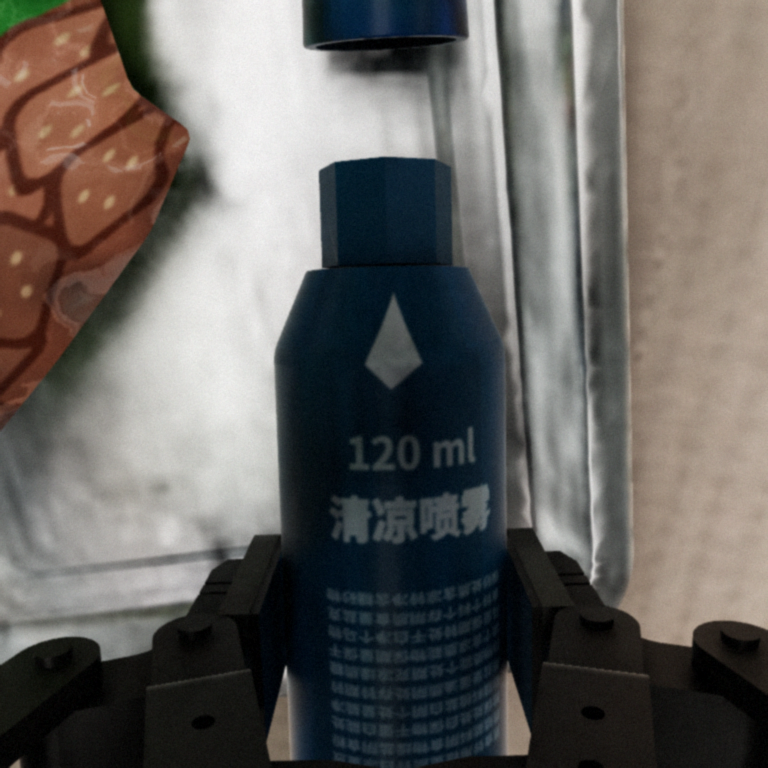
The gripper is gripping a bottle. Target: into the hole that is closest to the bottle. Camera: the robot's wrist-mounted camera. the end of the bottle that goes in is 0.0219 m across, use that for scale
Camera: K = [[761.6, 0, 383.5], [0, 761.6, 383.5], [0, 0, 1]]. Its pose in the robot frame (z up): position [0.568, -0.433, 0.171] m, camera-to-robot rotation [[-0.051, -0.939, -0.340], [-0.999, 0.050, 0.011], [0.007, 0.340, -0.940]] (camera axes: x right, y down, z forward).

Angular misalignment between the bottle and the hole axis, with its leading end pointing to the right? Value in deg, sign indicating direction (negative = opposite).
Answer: +1
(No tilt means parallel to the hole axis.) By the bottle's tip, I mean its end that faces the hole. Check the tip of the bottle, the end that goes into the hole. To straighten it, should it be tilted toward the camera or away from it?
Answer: Toward the camera
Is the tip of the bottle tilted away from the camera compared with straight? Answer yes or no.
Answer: yes
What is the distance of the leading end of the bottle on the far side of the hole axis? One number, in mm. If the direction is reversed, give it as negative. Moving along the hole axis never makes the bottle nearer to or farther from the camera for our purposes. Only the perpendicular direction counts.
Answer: -6
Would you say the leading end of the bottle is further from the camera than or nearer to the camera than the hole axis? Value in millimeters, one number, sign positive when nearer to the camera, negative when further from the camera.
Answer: +6
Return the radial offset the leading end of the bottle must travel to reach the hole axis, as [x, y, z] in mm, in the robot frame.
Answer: [0.0, -1.3, -6.1]
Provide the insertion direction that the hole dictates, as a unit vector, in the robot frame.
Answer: [1.00, 0.00, 0.00]
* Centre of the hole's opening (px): (386, 44)
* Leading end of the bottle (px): (384, 168)
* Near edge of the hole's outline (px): (386, 37)
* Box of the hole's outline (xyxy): [316, 36, 456, 50]
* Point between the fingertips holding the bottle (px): (394, 587)
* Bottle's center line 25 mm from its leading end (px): (388, 309)
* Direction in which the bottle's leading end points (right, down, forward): [-0.02, -0.99, -0.11]
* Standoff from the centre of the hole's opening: 21 mm
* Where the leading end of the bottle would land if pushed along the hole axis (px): (378, 41)
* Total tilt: 14 degrees
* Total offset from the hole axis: 6 mm
